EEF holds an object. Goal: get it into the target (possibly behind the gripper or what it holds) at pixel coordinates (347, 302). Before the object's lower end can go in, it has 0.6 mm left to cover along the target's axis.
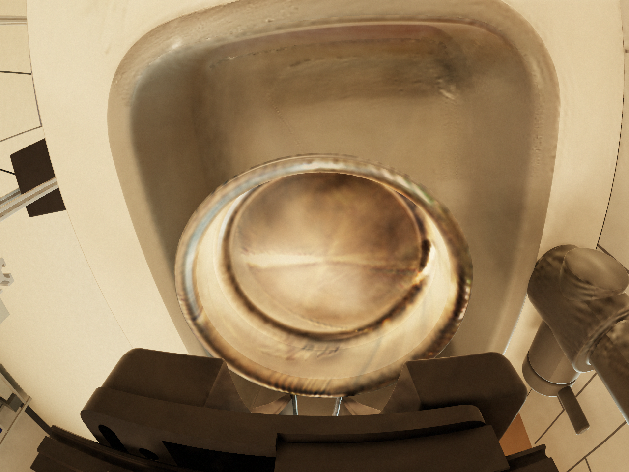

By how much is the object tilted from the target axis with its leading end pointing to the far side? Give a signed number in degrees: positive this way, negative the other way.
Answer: 1

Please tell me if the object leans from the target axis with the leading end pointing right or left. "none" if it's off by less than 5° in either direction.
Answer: none

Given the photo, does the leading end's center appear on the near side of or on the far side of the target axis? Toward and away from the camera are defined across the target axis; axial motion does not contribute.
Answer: near side

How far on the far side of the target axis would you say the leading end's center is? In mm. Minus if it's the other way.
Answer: -21.4

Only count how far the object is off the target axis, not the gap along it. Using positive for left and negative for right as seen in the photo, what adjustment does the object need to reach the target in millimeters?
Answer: -9.7 mm

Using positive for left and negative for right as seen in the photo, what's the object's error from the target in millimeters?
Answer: +9.7 mm

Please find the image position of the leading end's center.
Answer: [324, 261]

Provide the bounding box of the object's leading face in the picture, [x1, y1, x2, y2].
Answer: [225, 158, 426, 335]

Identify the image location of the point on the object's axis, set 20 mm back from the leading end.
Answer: [321, 292]

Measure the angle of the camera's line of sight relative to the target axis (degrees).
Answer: 40

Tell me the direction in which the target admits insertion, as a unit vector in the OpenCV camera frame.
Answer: [0.06, -0.46, 0.88]

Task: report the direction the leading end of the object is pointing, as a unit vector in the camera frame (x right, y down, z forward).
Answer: [0.07, -0.46, 0.89]

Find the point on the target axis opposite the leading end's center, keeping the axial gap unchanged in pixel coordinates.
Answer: [347, 303]

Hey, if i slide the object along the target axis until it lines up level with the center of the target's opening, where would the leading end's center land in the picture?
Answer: [324, 260]

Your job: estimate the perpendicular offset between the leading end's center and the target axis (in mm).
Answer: 23.5
